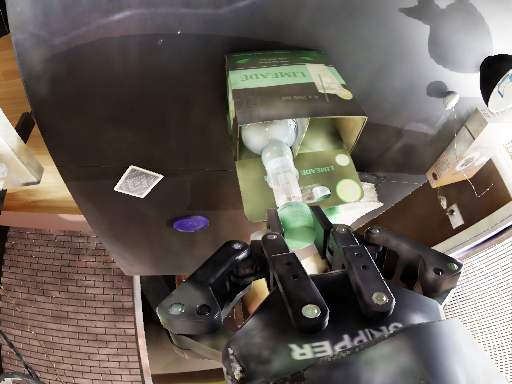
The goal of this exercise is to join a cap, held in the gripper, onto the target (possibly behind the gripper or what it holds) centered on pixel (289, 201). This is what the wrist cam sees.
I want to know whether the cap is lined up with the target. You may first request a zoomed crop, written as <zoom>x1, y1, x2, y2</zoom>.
<zoom>230, 180, 330, 280</zoom>
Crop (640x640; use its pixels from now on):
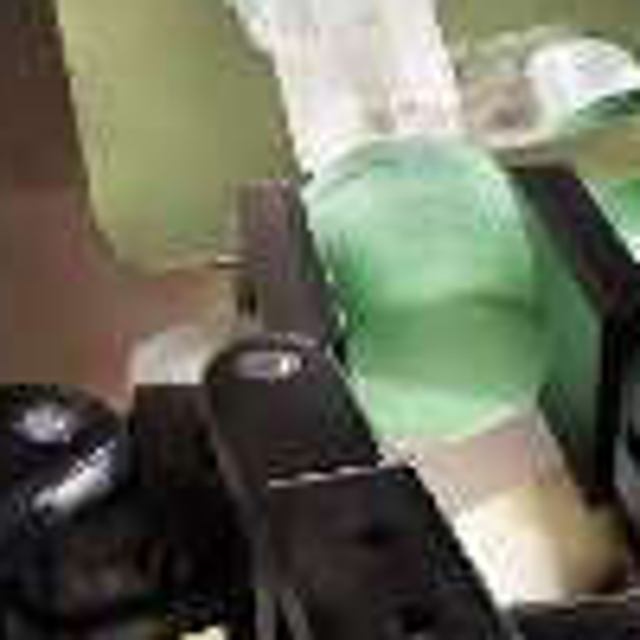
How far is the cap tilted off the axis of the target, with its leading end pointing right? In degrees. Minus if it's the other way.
0.5
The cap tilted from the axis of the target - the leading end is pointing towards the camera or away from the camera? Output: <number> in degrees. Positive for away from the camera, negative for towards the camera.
22.8
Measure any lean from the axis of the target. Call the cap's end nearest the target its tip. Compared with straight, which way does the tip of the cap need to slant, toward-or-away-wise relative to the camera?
Toward the camera
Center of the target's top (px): x=379, y=138
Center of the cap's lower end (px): x=400, y=218
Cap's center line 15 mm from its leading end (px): x=424, y=319
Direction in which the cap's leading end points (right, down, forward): [-0.07, -0.64, 0.77]
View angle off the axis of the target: 66.1 degrees
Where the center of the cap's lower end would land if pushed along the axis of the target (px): x=377, y=132
